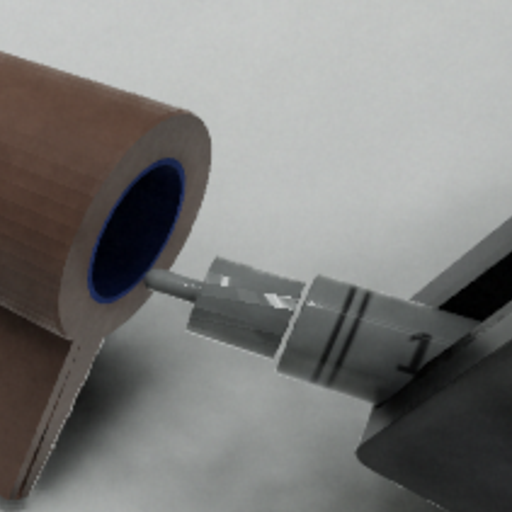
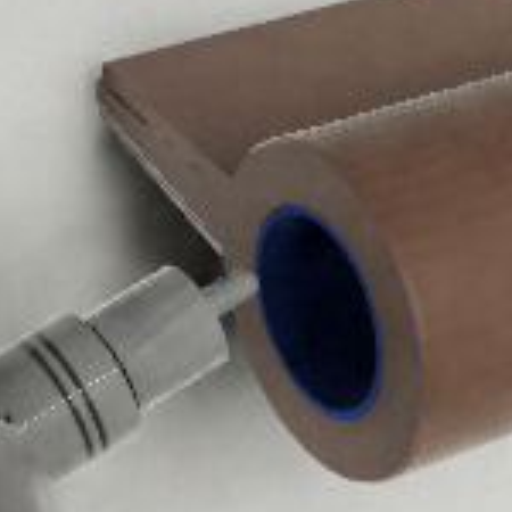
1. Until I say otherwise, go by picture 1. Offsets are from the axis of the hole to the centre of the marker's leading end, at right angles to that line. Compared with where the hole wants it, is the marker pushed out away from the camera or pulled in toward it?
Pulled in

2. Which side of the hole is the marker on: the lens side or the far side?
the lens side

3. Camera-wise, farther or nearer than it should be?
Nearer

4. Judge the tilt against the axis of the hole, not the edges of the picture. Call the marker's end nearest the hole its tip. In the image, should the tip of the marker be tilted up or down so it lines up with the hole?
up

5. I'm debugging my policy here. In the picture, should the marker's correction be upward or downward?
Upward

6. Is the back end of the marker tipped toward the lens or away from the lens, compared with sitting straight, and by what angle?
Away from the lens, 14°

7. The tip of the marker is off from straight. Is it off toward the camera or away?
toward
